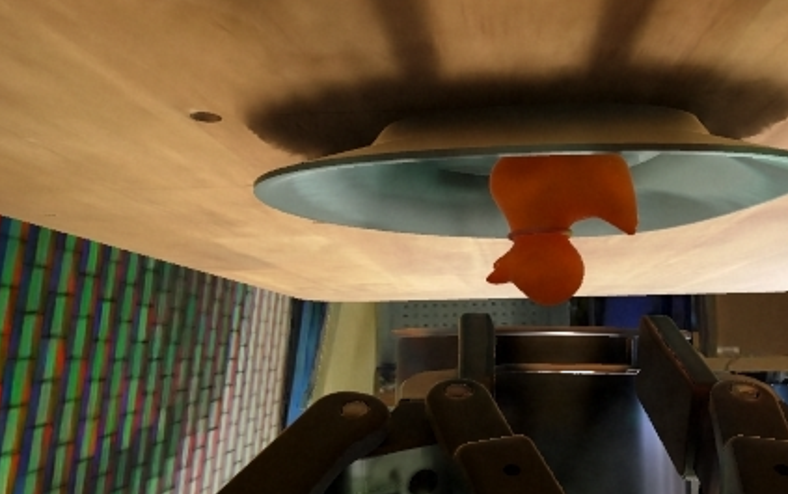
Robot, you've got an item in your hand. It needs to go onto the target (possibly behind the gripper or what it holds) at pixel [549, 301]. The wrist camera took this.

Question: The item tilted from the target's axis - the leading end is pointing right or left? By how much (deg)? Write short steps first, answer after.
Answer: Leading end at (537, 332)
30 mm back along its center line: (539, 428)
If it were straight, that would be at (541, 428)
The difference has a component of 2.2 px left
At about 3.17 px/mm, that's 2.2 / 3.17 = 0.7 mm
Its rear end leans asin(0.7 / 30) = 1° that way, so its leading end points right
=> right, 1 deg
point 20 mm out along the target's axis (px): (552, 364)
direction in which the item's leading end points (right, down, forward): [0.00, -0.98, 0.22]
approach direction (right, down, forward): [-0.02, -0.98, 0.22]
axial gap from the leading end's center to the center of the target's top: 9.6 mm
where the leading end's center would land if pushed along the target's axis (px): (536, 302)
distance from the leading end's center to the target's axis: 4.7 mm
